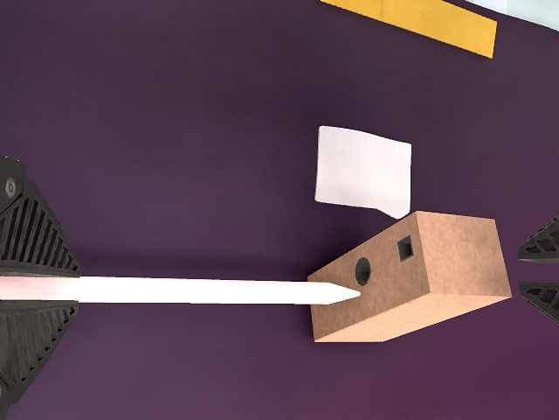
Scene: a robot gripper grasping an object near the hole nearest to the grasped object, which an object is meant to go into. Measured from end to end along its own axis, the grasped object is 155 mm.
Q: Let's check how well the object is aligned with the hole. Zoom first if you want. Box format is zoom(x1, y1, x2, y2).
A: zoom(270, 230, 400, 360)
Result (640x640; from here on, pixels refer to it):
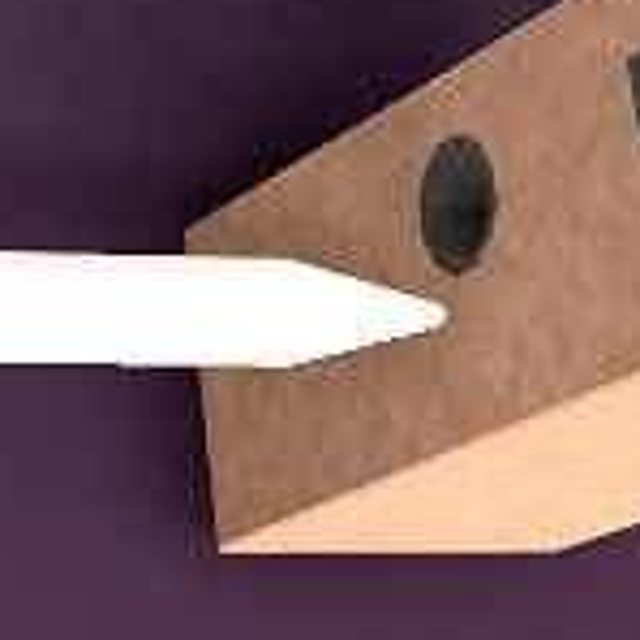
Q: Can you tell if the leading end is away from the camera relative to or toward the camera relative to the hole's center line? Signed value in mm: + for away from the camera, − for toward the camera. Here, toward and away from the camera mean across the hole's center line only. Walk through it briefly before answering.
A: Leading end at [443, 314], hole at [457, 204]
Gap along the axis ≈ 1.5 mm
Pushed straight in, it lands at [457, 315]
Its miss has a component of 4.2 px toward the camera
Scale that way ≈ 6.57 px/mm
Offset = 4.2 / 6.57 = 0.6 mm
=> -0.6
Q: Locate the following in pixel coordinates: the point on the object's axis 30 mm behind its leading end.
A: [127, 309]
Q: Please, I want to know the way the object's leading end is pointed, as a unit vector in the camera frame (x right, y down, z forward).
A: [0.90, 0.07, 0.42]
